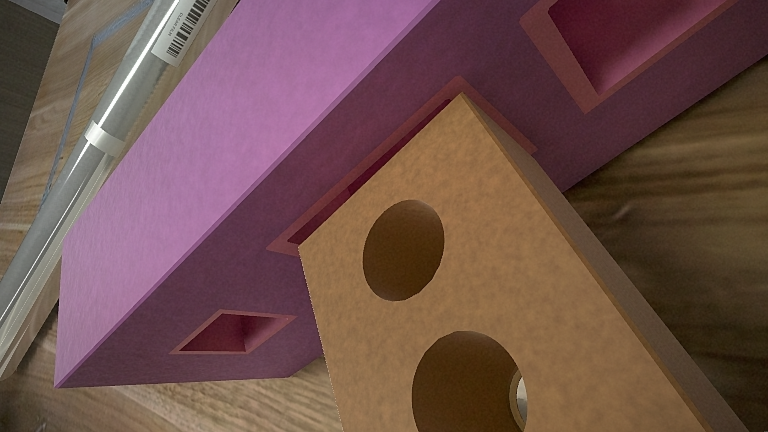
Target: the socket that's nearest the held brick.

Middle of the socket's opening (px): x=404, y=198
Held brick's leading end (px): x=417, y=202
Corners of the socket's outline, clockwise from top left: x=285, y=241, x=448, y=97, x=518, y=156, x=375, y=263
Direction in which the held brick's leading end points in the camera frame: [-0.31, -0.73, 0.61]
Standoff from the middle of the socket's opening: 4.6 mm
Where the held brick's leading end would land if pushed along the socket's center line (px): x=410, y=187

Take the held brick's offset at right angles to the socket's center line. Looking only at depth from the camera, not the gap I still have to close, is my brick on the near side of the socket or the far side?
It's on the near side.

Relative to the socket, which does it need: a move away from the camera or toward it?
away

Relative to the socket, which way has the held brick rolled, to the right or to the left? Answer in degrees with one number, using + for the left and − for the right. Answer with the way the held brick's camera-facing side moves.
0

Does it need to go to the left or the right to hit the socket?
left

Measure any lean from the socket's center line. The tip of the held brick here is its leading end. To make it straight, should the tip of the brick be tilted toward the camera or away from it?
The tip should be tilted 6° toward the camera.

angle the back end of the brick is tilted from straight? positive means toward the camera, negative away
+6°
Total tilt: 6°
